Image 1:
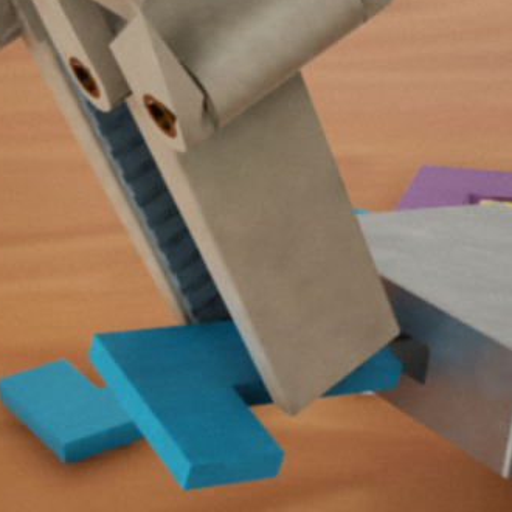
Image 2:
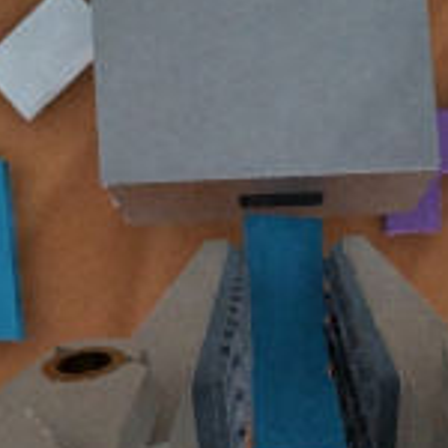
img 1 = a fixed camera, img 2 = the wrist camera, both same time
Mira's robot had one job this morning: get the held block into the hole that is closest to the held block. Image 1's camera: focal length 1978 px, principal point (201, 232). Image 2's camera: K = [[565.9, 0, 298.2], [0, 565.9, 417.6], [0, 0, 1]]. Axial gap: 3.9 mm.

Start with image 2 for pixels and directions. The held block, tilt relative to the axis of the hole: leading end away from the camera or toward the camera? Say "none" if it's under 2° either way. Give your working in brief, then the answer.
If it were straight, the held block would be seen about 68° from end-on
It's seen about 68° from end-on
Its tail end leans 68 - 68 = 0°
So: none
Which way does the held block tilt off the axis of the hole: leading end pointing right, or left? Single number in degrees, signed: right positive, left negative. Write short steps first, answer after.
Leading end at (282, 220)
30 mm back along its center line: (288, 376)
If it were straight, that would be at (292, 376)
The difference has a component of 4.5 px left
At about 5.32 px/mm, that's 4.5 / 5.32 = 0.8 mm
Its tail end leans asin(0.8 / 30) = 2° that way, so its leading end points right
So: 2
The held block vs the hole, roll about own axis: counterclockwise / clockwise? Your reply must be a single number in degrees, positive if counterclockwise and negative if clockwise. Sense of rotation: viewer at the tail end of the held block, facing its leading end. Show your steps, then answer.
Across its leading end, its midline runs from (243, 216) to (318, 222)
Matched to the hole, that would run from (243, 220) to (320, 219)
So it's rolled about 14° clockwise
So: -14
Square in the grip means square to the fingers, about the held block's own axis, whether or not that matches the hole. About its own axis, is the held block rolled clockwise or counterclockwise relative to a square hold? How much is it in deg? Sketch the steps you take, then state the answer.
Across its leading end, its midline runs from (243, 216) to (318, 222)
Square in the fingers, that would run from (243, 221) to (320, 218)
So it's rolled about 16° clockwise
So: 16° clockwise
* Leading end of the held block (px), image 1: (373, 347)
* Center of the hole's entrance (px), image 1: (394, 346)
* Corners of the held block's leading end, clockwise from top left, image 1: (351, 307), (403, 364), (394, 389), (343, 331)
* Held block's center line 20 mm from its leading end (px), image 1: (262, 360)
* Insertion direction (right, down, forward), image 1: [0.84, -0.07, 0.54]
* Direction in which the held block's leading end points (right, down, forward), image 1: [0.85, -0.06, 0.52]
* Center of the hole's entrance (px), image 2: (281, 200)
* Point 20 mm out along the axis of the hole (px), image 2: (289, 303)
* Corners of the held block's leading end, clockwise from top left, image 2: (246, 212), (322, 218), (315, 227), (241, 221)
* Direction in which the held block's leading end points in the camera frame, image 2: [-0.04, -1.00, 0.05]
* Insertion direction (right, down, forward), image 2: [-0.07, -1.00, 0.04]
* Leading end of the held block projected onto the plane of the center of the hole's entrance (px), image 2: (280, 199)
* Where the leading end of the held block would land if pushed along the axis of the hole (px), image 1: (393, 345)
